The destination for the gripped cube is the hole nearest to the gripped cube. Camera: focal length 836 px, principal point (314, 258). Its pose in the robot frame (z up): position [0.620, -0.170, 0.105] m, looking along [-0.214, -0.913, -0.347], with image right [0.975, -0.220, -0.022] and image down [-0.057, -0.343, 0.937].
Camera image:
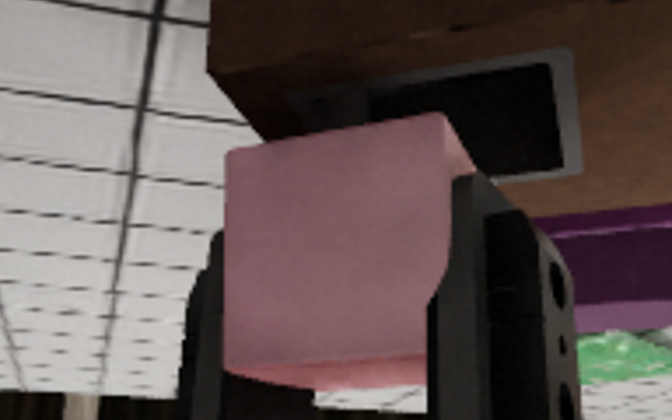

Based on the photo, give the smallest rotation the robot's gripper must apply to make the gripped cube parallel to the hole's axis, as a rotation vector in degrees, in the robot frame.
[-6, -1, 0]
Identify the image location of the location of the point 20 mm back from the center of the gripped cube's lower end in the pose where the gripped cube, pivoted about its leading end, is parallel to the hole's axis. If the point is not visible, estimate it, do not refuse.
(363, 289)
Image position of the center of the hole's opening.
(445, 137)
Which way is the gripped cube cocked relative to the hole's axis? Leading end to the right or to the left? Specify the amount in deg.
2° left
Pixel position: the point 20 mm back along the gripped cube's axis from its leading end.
(368, 292)
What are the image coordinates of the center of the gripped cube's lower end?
(363, 167)
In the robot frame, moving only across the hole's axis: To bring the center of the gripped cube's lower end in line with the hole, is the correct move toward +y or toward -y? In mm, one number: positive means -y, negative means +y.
0
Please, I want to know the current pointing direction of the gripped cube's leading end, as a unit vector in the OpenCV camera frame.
[-0.02, -0.97, 0.26]
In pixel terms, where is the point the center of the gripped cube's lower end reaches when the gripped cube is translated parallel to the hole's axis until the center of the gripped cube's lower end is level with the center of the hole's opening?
(363, 142)
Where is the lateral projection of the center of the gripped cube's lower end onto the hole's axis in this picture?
(446, 161)
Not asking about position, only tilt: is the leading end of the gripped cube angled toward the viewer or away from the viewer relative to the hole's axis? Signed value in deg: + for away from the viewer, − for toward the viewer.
-6
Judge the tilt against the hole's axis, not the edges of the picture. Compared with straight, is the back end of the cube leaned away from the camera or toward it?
Away from the camera
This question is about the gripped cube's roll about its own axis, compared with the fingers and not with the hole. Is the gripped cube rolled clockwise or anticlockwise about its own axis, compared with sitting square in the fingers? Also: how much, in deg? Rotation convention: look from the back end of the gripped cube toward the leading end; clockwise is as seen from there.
11° clockwise
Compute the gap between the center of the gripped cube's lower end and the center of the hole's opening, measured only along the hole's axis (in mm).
4
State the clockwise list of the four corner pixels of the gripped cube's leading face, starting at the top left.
(221, 148), (443, 108), (487, 184), (304, 210)
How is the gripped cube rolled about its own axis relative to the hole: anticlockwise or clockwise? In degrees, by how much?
3° anticlockwise
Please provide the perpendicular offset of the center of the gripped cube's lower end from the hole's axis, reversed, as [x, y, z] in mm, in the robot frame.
[12.7, -0.4, 0.0]
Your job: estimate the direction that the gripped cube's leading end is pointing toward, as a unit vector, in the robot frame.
[-0.02, 0.10, -0.99]
